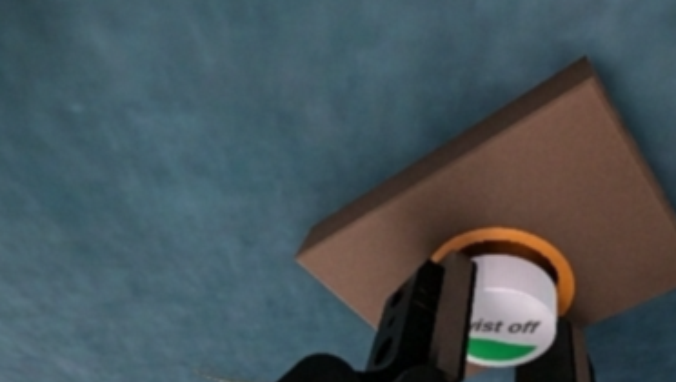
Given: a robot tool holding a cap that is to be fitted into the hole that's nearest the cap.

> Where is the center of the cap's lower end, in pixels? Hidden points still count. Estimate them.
[498, 297]
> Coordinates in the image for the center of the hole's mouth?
[499, 289]
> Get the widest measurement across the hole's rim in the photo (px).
123 px
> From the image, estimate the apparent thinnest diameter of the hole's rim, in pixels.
91 px
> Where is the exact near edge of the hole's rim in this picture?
[502, 239]
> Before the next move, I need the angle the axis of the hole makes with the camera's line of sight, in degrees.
42°
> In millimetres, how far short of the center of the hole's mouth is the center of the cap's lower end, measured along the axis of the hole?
3.5 mm
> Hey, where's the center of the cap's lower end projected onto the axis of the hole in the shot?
[498, 297]
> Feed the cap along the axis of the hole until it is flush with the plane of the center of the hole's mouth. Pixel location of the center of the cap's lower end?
[498, 288]
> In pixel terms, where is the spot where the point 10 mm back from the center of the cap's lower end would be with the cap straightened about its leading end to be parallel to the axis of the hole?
[496, 323]
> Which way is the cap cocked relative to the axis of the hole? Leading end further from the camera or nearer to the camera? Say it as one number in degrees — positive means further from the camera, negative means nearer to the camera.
-4
